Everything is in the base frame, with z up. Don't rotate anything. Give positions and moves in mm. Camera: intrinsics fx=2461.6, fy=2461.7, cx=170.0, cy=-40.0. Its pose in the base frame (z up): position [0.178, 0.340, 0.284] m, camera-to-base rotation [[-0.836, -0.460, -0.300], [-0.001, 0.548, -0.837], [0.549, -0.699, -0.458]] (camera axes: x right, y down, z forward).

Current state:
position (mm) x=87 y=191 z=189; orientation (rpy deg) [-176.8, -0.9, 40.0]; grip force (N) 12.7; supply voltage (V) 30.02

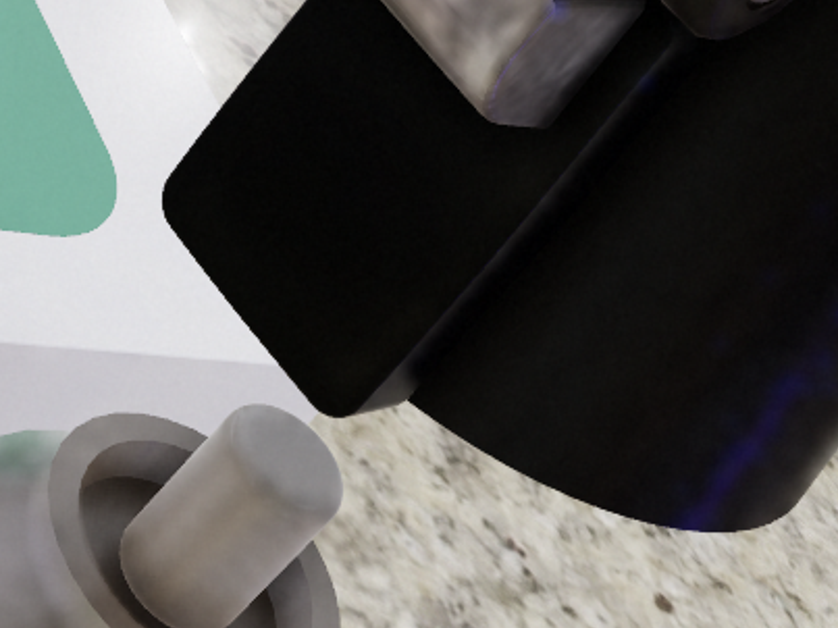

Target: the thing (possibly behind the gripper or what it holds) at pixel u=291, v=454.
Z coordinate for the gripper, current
189
